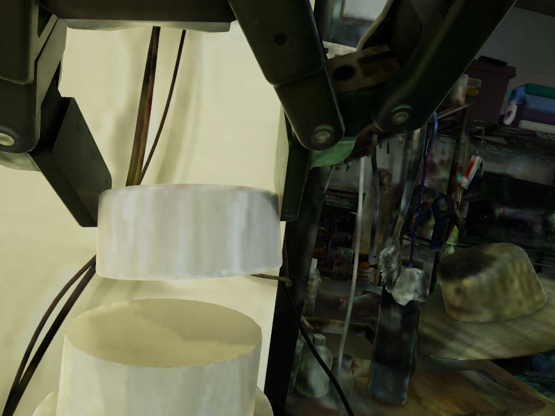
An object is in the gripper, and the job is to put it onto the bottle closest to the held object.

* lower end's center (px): [194, 270]
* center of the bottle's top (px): [170, 324]
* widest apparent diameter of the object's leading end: 185 px
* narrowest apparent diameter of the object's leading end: 16 px
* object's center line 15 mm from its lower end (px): [193, 227]
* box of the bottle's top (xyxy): [65, 298, 262, 367]
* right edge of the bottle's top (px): [261, 328]
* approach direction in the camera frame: [-0.12, 0.99, 0.02]
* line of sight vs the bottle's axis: 70 degrees
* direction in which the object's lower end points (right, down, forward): [0.02, 1.00, -0.07]
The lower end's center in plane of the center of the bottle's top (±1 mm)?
no
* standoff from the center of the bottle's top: 13.2 mm
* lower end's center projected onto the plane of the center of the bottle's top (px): [190, 307]
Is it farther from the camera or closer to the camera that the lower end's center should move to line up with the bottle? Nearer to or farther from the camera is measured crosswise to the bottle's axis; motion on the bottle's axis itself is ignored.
closer
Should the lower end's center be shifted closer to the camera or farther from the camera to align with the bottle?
closer
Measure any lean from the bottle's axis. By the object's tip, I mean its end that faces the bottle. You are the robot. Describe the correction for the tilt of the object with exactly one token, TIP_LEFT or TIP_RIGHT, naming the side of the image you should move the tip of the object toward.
TIP_LEFT
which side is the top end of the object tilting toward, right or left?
left
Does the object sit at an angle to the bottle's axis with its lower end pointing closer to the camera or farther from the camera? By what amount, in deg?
7 degrees closer
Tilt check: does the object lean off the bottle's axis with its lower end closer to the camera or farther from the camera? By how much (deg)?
7 degrees closer
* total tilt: 10 degrees
